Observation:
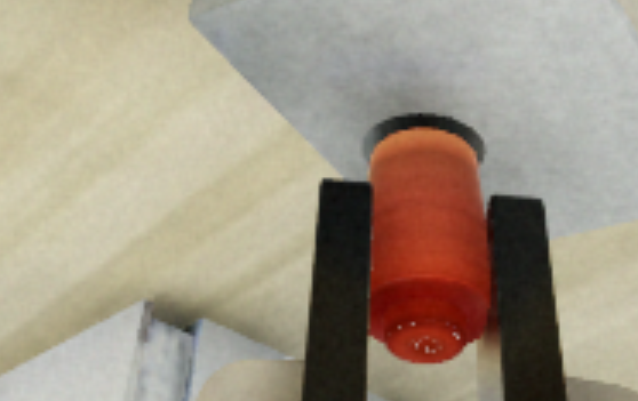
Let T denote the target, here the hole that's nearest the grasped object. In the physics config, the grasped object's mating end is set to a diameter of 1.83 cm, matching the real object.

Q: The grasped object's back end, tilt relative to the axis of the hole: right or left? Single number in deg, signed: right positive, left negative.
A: 1
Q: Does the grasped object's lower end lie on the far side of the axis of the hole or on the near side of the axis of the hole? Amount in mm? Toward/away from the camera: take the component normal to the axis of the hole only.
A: 5.9 mm to the near side
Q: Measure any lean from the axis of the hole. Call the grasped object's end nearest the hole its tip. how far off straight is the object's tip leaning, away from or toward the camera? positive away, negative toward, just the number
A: +4°
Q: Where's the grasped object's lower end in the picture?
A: (423, 160)
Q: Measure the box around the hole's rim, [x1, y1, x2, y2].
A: [361, 113, 485, 184]
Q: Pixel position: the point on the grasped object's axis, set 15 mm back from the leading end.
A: (424, 252)
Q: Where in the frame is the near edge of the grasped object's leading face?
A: (423, 126)
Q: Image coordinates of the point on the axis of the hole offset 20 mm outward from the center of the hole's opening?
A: (421, 274)
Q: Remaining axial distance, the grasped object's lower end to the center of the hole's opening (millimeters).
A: 5.6 mm
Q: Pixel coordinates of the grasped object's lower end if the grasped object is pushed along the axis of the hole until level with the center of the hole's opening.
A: (423, 128)
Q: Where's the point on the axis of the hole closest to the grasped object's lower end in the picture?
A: (422, 182)
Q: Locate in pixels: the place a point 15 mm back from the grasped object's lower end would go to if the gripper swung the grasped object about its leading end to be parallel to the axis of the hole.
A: (422, 256)
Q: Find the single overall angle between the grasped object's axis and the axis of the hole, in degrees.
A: 4
